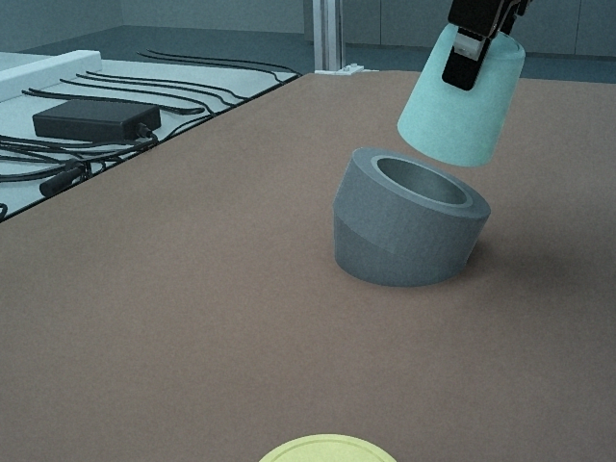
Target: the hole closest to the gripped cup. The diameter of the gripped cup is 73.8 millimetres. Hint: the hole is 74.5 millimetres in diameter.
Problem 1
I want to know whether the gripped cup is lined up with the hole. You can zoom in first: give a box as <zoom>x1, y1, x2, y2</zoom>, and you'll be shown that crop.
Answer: <zoom>320, 60, 530, 270</zoom>
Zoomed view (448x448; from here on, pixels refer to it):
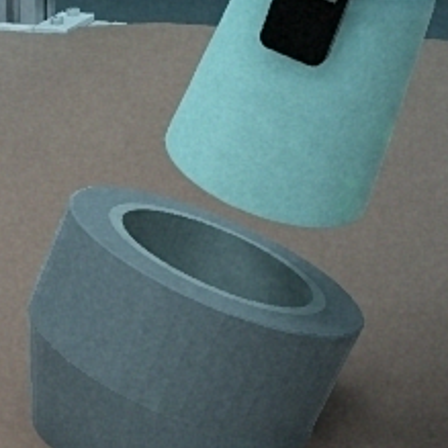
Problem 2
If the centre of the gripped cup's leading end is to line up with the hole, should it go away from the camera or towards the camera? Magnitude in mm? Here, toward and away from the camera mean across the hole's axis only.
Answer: Hard to tell from this view: somewhere between 2.0 mm away and 14.0 mm away. I'd look again from closer, or from another side.
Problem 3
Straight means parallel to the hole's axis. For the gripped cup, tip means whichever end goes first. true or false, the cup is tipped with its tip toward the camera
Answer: false
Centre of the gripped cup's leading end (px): (266, 168)
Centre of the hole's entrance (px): (217, 256)
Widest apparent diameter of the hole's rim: 208 px
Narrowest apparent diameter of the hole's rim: 56 px
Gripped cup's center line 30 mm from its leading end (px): (297, 92)
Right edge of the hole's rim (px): (313, 298)
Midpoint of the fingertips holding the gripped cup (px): (315, 43)
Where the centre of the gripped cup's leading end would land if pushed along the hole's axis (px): (223, 262)
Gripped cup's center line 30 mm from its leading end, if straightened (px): (302, 89)
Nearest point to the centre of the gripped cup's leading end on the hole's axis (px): (260, 163)
